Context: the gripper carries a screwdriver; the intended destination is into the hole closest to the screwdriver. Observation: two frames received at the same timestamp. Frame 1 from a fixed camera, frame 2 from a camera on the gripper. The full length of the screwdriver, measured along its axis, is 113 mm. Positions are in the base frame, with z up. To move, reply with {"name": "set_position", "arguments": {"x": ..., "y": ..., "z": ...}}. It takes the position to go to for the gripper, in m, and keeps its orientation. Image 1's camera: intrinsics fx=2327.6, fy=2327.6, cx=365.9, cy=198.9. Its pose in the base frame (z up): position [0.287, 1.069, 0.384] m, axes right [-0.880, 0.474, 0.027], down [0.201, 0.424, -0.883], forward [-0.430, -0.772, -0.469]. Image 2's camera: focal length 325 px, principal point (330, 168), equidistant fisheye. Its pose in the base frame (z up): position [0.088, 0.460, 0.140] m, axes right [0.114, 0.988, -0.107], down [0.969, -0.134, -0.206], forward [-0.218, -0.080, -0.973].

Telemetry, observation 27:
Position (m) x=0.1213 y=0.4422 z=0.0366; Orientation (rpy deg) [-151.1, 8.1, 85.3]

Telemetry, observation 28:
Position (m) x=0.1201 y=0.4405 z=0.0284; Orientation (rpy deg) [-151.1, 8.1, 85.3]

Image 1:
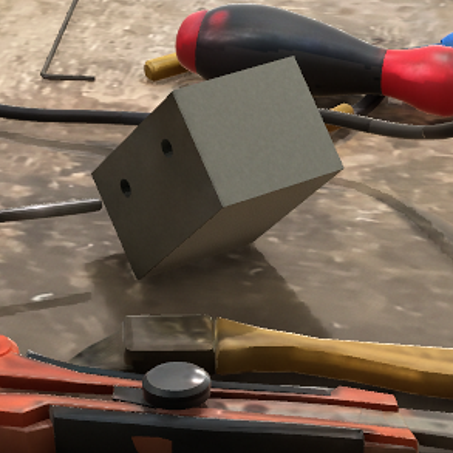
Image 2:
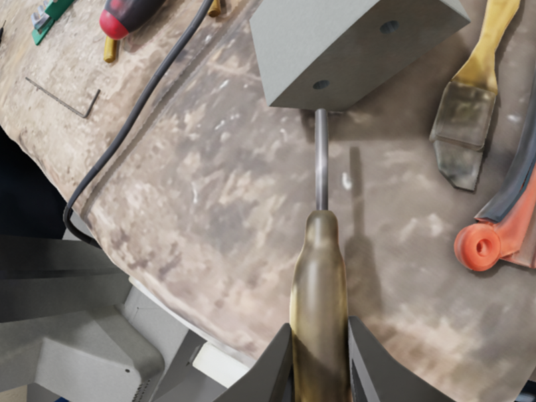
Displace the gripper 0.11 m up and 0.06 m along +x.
{"name": "set_position", "arguments": {"x": 0.1801, "y": 0.4405, "z": 0.1384}}
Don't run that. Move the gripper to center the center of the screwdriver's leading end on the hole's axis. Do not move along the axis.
{"name": "set_position", "arguments": {"x": 0.1197, "y": 0.4432, "z": 0.0331}}
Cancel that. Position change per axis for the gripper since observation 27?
x=-0.0012 y=-0.0017 z=-0.0082
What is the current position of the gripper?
x=0.1201 y=0.4405 z=0.0284
